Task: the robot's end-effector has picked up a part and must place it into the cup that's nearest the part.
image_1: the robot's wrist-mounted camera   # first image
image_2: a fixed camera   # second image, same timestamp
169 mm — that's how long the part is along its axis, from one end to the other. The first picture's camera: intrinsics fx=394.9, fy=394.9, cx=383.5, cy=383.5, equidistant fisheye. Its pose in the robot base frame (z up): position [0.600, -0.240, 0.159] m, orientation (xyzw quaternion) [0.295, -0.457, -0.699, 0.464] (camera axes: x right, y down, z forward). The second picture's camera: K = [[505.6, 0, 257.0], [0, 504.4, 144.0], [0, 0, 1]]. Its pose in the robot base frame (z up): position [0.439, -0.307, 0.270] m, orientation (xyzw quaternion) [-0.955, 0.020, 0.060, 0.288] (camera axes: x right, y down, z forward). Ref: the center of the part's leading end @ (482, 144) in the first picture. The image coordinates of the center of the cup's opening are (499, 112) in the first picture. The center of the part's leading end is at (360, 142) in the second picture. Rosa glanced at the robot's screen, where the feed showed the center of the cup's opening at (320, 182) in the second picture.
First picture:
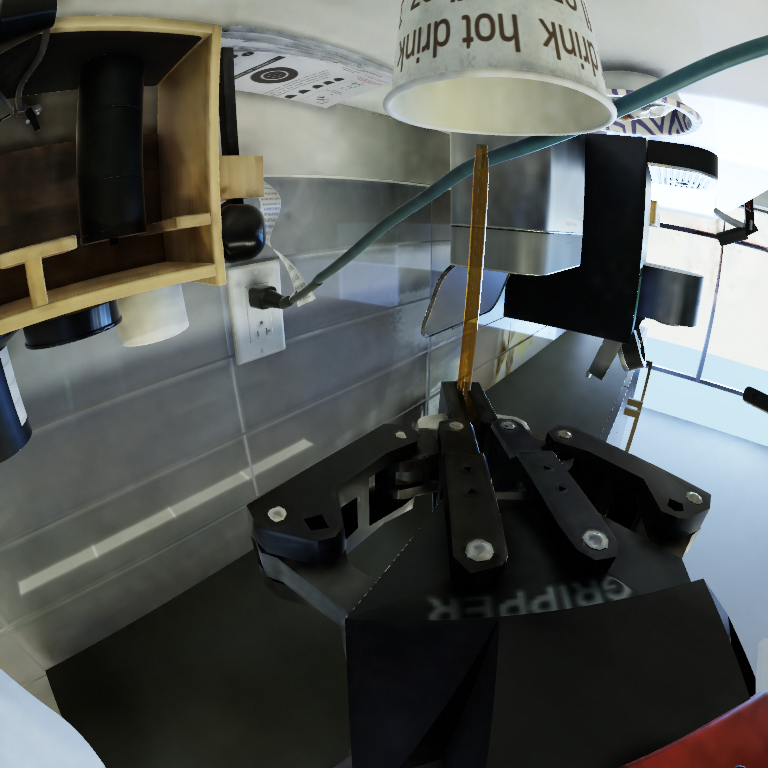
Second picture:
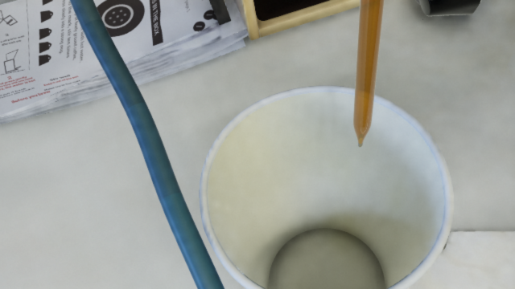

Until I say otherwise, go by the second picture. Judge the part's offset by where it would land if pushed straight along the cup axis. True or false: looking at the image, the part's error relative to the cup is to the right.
True
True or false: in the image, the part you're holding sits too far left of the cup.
False
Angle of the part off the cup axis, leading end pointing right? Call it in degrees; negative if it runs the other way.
0
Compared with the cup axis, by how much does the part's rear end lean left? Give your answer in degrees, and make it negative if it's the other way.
0
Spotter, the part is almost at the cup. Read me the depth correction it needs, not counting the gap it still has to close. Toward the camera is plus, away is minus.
+6.3 mm
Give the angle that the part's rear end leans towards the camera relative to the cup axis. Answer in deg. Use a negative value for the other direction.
-2
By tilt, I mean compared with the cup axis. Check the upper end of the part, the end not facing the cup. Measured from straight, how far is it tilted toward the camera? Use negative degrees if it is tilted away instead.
-2°
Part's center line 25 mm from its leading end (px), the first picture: (479, 211)
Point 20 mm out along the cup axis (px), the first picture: (500, 160)
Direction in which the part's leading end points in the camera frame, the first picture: [0.02, -0.91, -0.41]
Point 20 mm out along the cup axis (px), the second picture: (319, 151)
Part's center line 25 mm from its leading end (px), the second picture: (364, 91)
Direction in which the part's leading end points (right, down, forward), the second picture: [0.12, 0.58, 0.81]
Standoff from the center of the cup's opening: 16.2 mm
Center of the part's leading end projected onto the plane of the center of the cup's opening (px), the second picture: (358, 167)
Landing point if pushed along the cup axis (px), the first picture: (481, 102)
